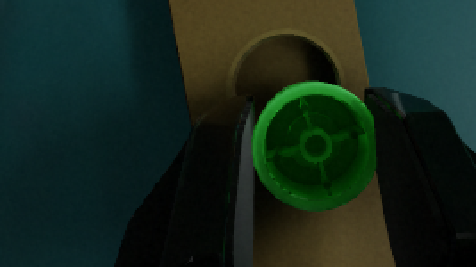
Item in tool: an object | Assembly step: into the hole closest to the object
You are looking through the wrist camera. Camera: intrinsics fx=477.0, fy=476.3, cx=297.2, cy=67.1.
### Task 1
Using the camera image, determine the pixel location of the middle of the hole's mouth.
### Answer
[286, 88]

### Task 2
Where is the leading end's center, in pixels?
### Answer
[311, 136]

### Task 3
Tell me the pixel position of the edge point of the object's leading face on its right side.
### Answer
[367, 136]

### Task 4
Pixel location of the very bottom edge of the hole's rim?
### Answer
[286, 143]

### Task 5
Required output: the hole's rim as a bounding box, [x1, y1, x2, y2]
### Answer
[231, 34, 340, 143]

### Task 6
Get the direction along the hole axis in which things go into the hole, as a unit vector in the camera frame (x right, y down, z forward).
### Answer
[-0.02, 0.02, 1.00]

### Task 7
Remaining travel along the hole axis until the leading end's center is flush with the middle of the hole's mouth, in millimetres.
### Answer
Hard to tell from nearly end-on: probably 2 to 15 mm. A look from the side would help.

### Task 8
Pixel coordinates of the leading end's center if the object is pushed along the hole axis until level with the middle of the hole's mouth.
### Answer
[310, 133]

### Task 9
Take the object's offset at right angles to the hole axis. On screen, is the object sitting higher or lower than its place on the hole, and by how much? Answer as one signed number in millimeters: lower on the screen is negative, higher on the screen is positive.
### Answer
-11 mm

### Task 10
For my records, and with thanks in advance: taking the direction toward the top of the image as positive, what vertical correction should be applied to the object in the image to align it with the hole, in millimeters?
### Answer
+11 mm

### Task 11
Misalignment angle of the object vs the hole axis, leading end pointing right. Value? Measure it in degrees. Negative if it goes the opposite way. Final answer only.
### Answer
0

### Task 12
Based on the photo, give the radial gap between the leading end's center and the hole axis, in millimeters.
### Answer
13 mm
